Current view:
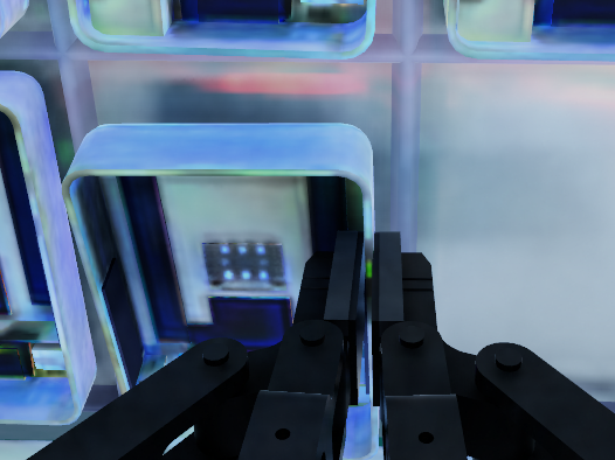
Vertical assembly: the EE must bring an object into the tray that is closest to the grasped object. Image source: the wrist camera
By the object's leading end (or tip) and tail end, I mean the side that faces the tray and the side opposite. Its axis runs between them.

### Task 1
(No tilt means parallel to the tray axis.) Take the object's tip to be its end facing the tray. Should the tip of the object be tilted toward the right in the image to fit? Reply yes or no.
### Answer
yes
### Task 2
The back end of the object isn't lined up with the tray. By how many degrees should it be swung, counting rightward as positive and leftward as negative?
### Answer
-1.9°
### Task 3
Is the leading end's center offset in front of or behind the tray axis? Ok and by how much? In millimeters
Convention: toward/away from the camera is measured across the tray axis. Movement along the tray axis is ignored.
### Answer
0.3 mm behind
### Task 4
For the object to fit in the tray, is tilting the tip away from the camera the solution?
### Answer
Yes
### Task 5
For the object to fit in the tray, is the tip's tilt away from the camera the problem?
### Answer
No
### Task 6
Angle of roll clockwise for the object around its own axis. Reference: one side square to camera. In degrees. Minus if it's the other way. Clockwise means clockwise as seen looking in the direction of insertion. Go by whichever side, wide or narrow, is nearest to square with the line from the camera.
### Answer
-13.1
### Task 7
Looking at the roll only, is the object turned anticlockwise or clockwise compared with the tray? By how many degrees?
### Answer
1.1 degrees anticlockwise
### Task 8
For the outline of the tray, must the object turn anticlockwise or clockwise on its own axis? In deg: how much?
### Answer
1.1 degrees clockwise
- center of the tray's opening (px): (249, 256)
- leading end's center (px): (248, 278)
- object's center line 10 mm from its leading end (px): (243, 308)
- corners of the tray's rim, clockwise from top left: (69, 59), (402, 62), (396, 416), (129, 408)
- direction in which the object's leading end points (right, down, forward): [0.05, -0.56, 0.83]
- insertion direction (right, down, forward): [0.05, -0.44, 0.90]
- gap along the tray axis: 8.6 mm
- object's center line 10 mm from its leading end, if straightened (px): (242, 304)
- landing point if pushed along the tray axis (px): (253, 257)
